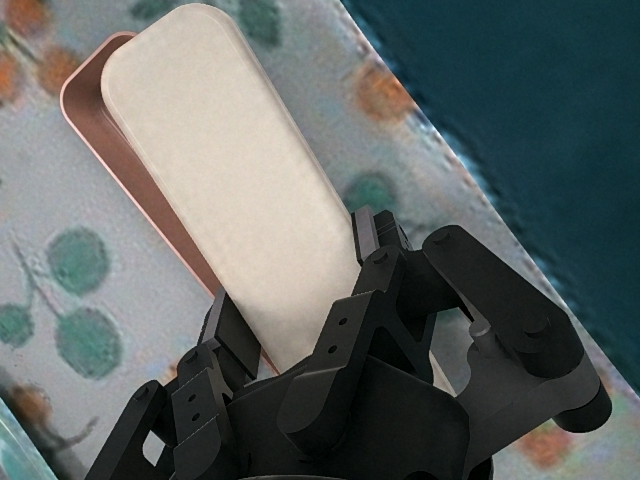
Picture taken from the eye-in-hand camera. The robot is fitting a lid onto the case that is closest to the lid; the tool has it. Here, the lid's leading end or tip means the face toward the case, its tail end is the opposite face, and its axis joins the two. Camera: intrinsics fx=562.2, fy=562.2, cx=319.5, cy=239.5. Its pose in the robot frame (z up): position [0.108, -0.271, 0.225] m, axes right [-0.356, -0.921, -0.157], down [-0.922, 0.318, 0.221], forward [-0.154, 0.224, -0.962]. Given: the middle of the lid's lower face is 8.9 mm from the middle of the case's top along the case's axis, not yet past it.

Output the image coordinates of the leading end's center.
(305, 280)

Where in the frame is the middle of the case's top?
(251, 262)

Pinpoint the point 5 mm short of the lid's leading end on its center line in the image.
(304, 284)

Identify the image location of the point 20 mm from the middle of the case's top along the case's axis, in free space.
(235, 277)

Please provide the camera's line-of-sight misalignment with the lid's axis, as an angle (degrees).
19

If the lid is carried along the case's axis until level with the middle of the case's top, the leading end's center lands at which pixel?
(309, 273)

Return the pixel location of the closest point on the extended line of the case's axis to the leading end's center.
(244, 268)

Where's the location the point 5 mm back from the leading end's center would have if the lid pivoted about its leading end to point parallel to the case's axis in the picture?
(303, 284)

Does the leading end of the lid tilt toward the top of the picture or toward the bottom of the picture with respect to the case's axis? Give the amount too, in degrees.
1° up

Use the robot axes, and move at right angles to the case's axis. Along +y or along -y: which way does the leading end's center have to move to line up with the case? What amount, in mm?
20 mm +y

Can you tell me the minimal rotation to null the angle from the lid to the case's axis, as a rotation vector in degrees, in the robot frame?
[-3, 2, 0]

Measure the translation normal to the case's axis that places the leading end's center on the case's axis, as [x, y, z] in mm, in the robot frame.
[11.3, 20.1, 0.0]

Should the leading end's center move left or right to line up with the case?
Left

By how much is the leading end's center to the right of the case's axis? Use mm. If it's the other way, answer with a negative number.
23

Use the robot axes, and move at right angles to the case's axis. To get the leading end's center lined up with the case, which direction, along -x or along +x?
+x

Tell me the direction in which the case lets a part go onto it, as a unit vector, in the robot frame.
[0.00, 0.00, -1.00]

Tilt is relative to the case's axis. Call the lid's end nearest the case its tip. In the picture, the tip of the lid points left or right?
left

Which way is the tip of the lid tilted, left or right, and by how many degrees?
Left, 4 degrees

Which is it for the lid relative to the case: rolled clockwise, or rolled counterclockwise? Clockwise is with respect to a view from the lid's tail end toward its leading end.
Clockwise

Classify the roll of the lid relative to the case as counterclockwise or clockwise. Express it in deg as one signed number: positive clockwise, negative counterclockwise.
8

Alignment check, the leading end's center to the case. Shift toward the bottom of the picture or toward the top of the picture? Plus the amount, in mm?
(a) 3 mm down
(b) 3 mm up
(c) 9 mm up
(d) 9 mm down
b

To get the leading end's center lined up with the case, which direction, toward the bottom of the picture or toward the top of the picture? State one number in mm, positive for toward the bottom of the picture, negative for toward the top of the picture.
-3
